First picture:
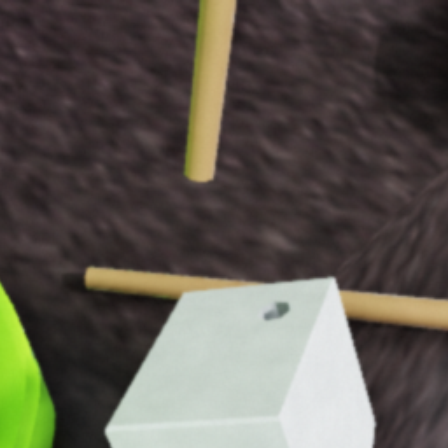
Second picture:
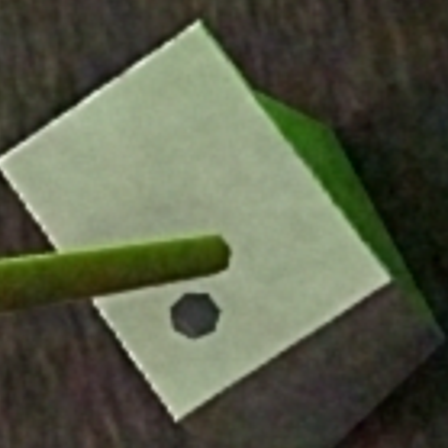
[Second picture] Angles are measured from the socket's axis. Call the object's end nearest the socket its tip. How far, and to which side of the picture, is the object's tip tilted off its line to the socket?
18° to the right
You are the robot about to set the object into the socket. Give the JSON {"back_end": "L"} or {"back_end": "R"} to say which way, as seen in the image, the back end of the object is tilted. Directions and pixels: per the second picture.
{"back_end": "L"}
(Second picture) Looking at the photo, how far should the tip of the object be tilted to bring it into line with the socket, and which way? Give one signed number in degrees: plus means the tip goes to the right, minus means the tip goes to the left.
-18°
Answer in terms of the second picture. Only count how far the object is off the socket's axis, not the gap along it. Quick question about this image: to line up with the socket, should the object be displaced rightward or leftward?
It should be displaced leftward.
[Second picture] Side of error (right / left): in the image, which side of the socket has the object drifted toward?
Right
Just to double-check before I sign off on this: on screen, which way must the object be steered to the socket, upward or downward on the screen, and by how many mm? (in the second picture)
Downward, 1 mm
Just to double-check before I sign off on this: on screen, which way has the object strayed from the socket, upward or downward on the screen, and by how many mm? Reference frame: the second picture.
Upward, 1 mm
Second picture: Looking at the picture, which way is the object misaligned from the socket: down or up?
Up
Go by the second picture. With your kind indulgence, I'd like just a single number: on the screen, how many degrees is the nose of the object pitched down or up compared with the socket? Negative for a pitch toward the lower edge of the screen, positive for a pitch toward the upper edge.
+14°
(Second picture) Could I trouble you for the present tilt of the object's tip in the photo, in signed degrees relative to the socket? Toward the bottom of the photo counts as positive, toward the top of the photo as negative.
-14°
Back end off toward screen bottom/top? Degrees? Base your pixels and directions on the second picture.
Toward screen bottom, 14°
